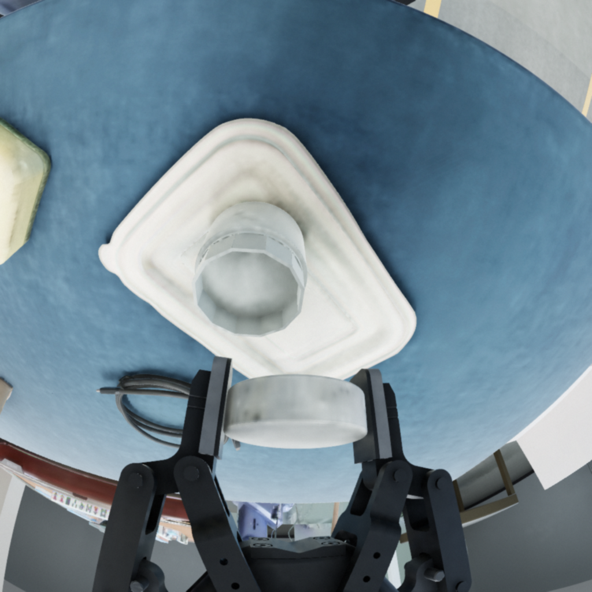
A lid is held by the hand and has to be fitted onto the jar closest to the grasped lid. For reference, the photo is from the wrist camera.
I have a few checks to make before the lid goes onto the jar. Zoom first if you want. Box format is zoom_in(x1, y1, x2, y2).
zoom_in(120, 170, 460, 510)
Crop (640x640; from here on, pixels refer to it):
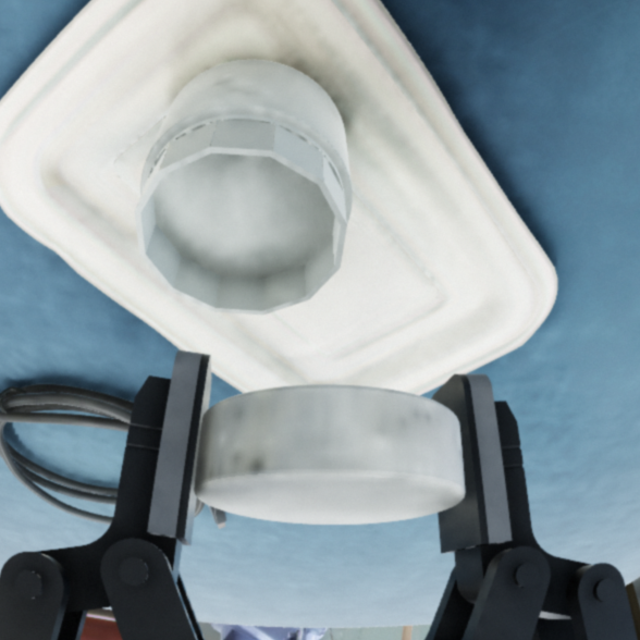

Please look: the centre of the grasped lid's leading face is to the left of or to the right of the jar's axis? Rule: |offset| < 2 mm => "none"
right

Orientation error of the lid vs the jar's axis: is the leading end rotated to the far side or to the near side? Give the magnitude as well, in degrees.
14° to the near side

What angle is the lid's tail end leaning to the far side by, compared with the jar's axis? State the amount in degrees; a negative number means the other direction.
14

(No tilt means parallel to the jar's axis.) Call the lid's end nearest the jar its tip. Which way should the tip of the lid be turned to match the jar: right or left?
Left

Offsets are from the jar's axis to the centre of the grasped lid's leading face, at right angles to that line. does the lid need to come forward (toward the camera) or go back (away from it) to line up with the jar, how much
forward, 24 mm
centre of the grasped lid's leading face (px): [330, 431]
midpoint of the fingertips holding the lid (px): [330, 392]
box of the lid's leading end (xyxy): [201, 382, 459, 463]
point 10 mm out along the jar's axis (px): [235, 271]
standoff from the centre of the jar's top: 33 mm
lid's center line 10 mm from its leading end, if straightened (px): [332, 473]
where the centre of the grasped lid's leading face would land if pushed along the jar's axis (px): [324, 318]
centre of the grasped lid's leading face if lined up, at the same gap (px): [224, 357]
